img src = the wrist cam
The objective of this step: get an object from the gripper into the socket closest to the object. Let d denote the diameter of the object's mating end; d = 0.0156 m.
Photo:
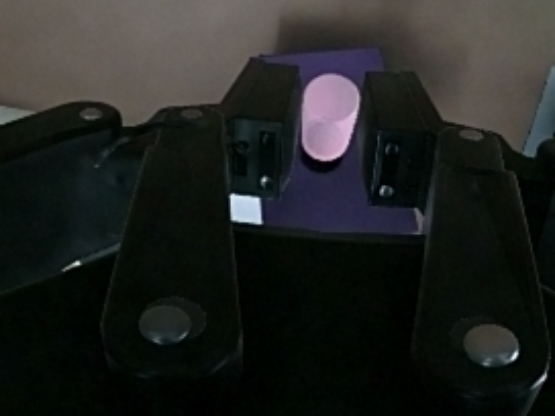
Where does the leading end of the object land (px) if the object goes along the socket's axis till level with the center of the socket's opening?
x=321, y=158
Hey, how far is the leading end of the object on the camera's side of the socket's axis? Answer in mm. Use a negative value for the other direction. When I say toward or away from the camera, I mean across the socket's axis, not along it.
2
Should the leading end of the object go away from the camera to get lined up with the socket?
yes
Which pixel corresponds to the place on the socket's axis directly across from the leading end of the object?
x=324, y=131
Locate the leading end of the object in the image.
x=325, y=138
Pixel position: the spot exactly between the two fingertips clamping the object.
x=330, y=97
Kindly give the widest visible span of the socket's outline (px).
45
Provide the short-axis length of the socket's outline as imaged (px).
41
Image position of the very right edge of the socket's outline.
x=343, y=155
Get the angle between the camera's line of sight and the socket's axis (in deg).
19
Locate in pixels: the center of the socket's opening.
x=321, y=152
